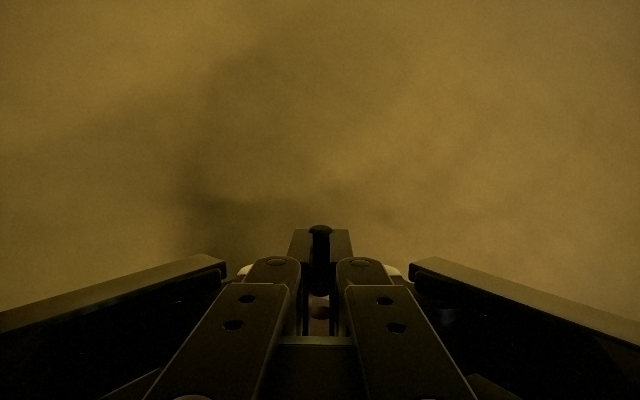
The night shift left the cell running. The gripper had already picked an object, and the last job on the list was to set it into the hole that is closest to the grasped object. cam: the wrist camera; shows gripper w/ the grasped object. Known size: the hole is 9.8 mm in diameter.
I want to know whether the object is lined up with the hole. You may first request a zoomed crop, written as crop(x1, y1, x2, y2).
crop(220, 190, 370, 340)
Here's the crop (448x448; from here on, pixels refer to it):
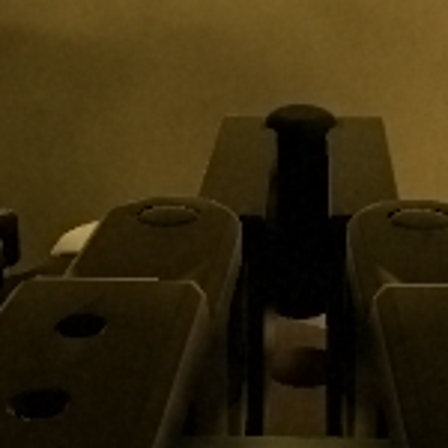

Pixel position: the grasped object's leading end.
(299, 307)

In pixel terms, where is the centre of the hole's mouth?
(304, 366)

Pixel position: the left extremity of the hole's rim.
(264, 366)

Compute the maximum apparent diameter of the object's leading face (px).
74

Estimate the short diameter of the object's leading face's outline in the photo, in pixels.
35

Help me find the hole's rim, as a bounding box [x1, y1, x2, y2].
[264, 347, 343, 387]

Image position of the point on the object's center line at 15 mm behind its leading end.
(300, 190)

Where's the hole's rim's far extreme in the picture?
(304, 346)

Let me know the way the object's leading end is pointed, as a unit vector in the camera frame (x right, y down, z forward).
[-0.01, 0.97, 0.25]

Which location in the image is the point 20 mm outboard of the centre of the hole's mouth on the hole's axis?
(304, 216)

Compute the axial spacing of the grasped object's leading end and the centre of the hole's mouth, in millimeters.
9.8

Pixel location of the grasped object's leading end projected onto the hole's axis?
(304, 294)

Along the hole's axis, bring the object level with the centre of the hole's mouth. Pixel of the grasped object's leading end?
(299, 381)

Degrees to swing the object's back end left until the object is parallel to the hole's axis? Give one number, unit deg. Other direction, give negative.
0.4

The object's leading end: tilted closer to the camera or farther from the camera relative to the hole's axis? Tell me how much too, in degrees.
0.7° farther

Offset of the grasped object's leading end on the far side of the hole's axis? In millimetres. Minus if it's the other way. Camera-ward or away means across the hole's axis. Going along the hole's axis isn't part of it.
-3.4
